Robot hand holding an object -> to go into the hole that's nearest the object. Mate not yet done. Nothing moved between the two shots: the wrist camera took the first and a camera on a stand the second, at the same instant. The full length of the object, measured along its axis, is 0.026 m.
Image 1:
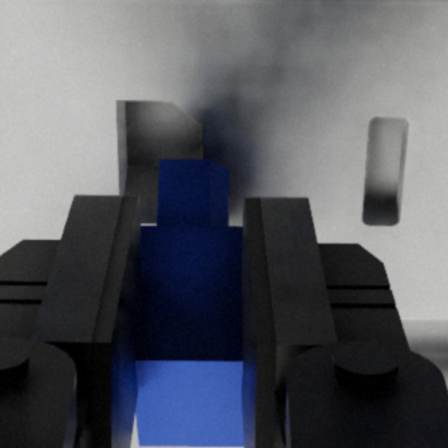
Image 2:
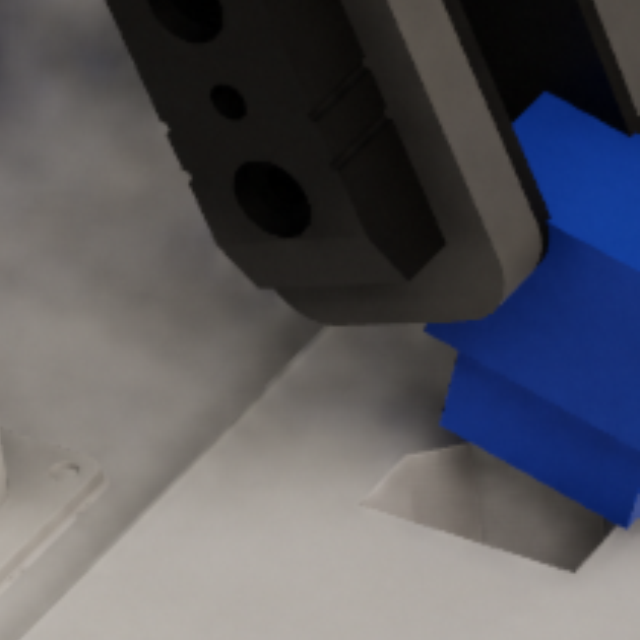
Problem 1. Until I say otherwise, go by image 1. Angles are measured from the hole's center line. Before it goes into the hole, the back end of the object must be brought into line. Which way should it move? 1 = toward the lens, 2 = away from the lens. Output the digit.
1
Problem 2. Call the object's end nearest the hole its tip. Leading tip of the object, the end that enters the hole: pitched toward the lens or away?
Toward the lens
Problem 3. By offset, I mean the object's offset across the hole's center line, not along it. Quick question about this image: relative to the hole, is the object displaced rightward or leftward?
It's displaced rightward.
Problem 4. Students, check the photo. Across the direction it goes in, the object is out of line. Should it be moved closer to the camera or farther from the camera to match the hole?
Closer
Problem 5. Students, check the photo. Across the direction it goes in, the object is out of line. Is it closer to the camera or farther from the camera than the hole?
Farther
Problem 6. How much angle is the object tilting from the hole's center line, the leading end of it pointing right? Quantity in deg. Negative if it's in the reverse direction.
-1
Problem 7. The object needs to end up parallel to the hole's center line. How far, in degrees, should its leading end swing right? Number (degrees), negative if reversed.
1
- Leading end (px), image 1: [195, 198]
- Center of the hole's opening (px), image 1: [160, 164]
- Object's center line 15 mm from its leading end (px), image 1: [192, 311]
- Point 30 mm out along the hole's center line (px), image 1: [146, 348]
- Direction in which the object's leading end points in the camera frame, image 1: [0.01, -0.75, 0.66]
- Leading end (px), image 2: [559, 446]
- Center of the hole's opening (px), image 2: [500, 498]
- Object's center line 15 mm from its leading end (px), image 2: [598, 307]
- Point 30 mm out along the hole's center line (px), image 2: [467, 172]
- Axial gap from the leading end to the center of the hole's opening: 2.9 mm
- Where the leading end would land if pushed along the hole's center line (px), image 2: [562, 476]
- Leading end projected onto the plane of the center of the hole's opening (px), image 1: [196, 182]
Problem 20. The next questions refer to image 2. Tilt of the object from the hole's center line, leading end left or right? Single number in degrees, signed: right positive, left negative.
-14
